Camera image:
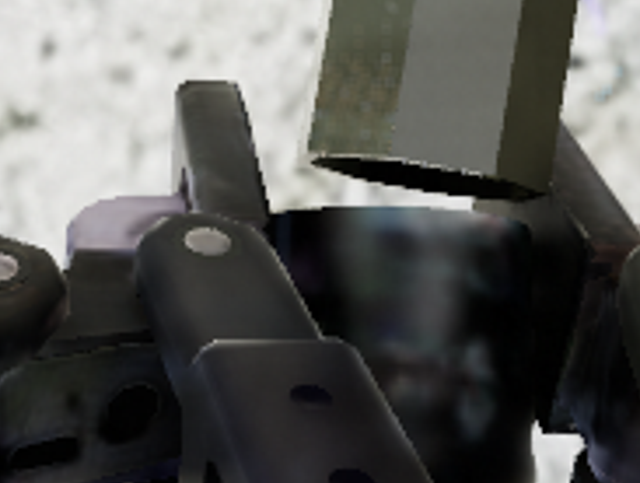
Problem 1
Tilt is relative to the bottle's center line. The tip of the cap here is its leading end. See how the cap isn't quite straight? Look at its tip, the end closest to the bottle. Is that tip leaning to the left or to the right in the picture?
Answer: Left

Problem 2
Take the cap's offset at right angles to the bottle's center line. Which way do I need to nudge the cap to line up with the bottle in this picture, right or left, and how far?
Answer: Right, 2.8 mm

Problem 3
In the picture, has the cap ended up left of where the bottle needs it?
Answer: Yes

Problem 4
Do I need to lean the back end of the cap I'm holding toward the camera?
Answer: No.

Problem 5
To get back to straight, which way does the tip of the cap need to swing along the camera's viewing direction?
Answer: Toward the camera

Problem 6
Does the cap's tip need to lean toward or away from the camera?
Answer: It needs to lean toward the camera.
